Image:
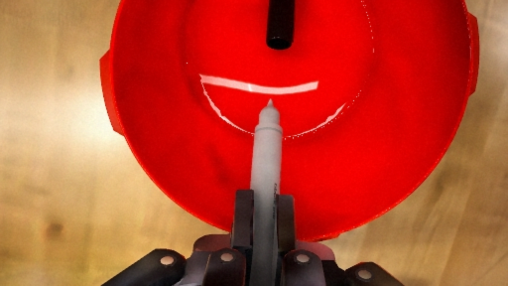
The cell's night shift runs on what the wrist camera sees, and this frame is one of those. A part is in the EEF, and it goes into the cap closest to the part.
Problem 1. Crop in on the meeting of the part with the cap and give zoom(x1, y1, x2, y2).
zoom(210, 0, 390, 180)
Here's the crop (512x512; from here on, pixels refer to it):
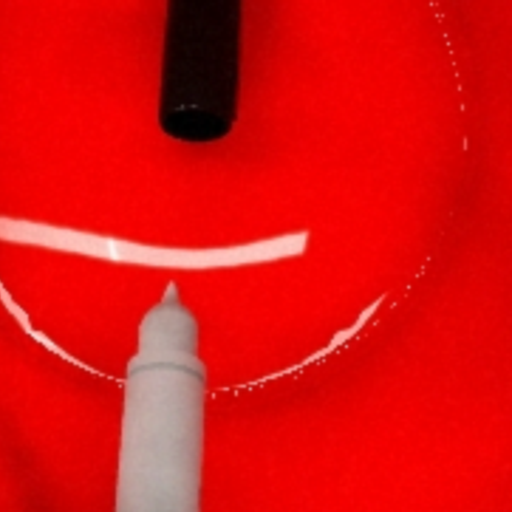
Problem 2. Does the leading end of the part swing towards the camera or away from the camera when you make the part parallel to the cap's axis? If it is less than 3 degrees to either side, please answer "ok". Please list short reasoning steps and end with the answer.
If it were straight, the part would be seen about 68° from end-on
It's seen about 57° from end-on
Its back end leans 68 - 57 = 11° towards the camera, so its leading end points away from the camera
Answer: towards
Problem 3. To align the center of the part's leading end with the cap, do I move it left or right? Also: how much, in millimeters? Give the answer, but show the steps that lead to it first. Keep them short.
Leading end at [172, 283], cap at [195, 125]
Gap along the axis ≈ 28.0 mm
Pushed straight in, it lands at [183, 117]
Its miss has a component of 12.5 px left
Scale that way ≈ 6.35 px/mm
Offset = 12.5 / 6.35 = 2.0 mm
Answer: right, 2.0 mm
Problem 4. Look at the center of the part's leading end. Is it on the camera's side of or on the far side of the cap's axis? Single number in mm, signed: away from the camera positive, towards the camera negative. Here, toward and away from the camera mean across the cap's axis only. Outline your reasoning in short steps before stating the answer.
Leading end at [172, 283], cap at [195, 125]
Gap along the axis ≈ 28.0 mm
Pushed straight in, it lands at [183, 117]
Its miss has a component of 7.8 px towards the camera
Scale that way ≈ 3.03 px/mm
Offset = 7.8 / 3.03 = 2.6 mm
Answer: -2.6
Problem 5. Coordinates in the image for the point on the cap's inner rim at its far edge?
[194, 140]
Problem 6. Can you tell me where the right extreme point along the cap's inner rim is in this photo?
[227, 127]
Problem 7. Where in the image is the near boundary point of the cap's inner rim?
[196, 110]
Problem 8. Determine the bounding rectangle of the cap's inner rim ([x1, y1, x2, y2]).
[163, 109, 227, 140]
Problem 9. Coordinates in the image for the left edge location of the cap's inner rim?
[163, 123]
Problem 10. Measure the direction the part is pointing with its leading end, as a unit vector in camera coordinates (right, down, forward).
[0.07, -0.88, 0.47]
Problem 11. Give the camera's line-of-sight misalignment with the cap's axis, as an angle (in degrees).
62 degrees
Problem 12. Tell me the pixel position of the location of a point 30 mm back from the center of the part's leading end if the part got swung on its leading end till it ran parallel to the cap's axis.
[158, 474]
